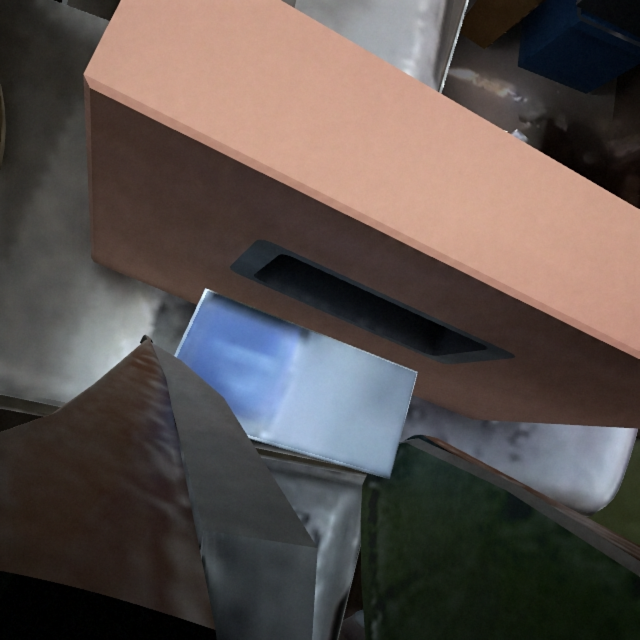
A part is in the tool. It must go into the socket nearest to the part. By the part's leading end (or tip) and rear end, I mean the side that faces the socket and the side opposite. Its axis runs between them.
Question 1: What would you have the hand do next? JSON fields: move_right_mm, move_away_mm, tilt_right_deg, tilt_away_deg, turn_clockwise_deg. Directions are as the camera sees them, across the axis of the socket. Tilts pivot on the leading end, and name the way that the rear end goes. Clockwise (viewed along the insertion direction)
{"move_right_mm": 6.9, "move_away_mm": 1.9, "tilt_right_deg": 0, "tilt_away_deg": -1, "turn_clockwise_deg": 5}

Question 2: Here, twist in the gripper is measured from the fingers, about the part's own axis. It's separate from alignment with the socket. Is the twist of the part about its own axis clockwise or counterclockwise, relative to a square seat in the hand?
counterclockwise

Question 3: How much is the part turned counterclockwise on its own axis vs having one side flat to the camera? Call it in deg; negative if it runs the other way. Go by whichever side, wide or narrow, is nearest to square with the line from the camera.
-10
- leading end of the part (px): x=304, y=336
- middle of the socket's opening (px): x=367, y=311
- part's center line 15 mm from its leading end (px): x=265, y=446
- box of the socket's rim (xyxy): [251, 252, 492, 356]
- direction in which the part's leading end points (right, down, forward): [0.32, -0.92, 0.22]
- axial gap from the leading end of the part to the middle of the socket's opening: 7 mm
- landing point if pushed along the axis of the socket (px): x=320, y=291
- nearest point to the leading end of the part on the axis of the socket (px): x=352, y=356
